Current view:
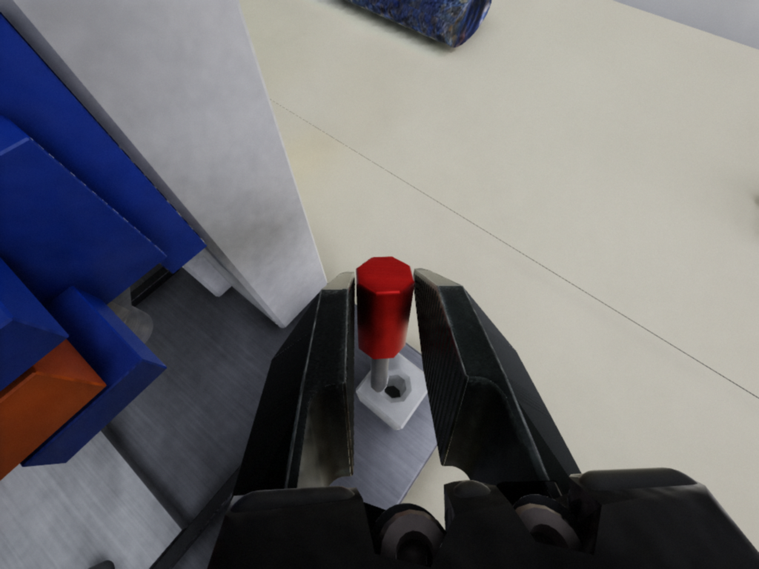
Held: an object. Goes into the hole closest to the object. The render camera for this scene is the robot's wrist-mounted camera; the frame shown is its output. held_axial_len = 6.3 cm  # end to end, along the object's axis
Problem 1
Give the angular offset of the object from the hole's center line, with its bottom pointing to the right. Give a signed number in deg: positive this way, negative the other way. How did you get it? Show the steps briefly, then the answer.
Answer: Bottom at [378, 389]
50 mm back along its center line: [383, 305]
If it were straight, that would be at [379, 365]
The difference has a component of 3.9 px to the right
At about 3.65 px/mm, that's 3.9 / 3.65 = 1.1 mm
Its upper end leans asin(1.1 / 50) = 1° that way, so its bottom points to the left
=> -1
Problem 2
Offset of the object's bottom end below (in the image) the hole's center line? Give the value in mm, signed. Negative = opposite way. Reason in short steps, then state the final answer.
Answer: Bottom at [378, 389], hole at [395, 385]
Gap along the axis ≈ 2.9 mm
Pushed straight in, it lands at [378, 390]
Its miss has a component of 5.3 px toward the bottom of the picture
Scale that way ≈ 2.55 px/mm
Offset = 5.3 / 2.55 = 2.1 mm
=> 2.1
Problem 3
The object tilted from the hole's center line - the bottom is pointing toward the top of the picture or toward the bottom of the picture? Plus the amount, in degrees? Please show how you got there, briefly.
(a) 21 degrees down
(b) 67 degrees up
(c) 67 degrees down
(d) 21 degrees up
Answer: Bottom at [378, 389]
50 mm back along its center line: [383, 305]
If it were straight, that would be at [379, 365]
The difference has a component of 62.5 px toward the top of the picture
At about 3.54 px/mm, that's 62.5 / 3.54 = 17.7 mm
Its upper end leans asin(17.7 / 50) = 21° that way, so its bottom points toward the bottom of the picture
=> a
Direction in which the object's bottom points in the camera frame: [-0.03, 0.72, 0.69]
